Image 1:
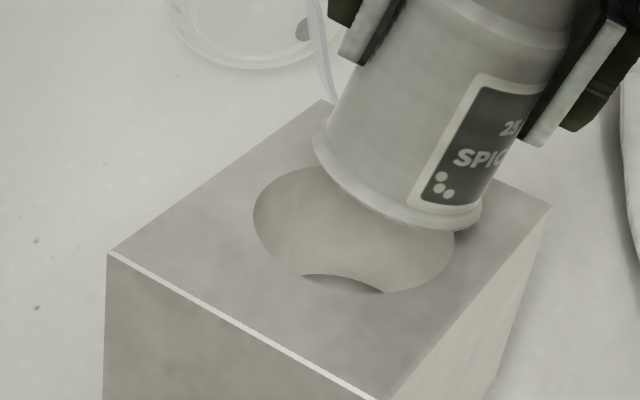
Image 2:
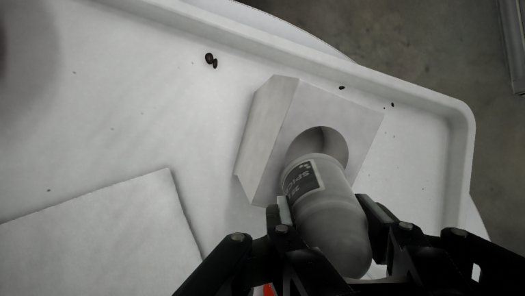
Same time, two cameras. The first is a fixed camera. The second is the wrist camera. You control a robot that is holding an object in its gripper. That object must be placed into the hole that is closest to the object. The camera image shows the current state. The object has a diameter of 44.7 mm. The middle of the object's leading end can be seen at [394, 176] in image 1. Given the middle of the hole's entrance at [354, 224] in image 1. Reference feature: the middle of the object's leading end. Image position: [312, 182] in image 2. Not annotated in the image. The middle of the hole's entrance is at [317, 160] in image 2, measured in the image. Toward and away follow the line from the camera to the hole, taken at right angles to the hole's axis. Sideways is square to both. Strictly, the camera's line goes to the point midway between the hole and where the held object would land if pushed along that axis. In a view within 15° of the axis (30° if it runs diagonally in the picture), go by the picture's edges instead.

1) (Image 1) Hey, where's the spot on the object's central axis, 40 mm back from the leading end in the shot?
[471, 36]

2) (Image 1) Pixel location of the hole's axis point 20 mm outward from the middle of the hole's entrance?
[368, 155]

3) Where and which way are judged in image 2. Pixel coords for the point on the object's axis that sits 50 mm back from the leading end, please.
[329, 233]

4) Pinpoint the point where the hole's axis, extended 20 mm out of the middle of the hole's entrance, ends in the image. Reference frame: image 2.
[331, 171]

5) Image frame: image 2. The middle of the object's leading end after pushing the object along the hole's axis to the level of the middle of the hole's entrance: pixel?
[307, 177]

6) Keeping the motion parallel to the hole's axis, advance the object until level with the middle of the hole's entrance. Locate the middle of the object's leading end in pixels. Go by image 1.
[388, 201]

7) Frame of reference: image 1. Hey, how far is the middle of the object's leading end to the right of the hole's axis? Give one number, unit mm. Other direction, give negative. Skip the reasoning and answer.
7.0

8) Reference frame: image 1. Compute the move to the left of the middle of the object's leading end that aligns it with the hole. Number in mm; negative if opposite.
7.0

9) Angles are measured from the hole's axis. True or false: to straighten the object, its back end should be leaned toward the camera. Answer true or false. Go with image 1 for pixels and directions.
true

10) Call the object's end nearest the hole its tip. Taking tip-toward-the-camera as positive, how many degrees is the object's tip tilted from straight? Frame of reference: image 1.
6 degrees

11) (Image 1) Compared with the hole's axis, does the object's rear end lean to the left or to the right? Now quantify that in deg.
Right, 14°

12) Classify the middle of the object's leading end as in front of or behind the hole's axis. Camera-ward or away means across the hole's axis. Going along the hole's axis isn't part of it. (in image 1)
Behind

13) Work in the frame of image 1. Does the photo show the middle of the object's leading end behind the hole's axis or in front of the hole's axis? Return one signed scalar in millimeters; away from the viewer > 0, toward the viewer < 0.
11.8
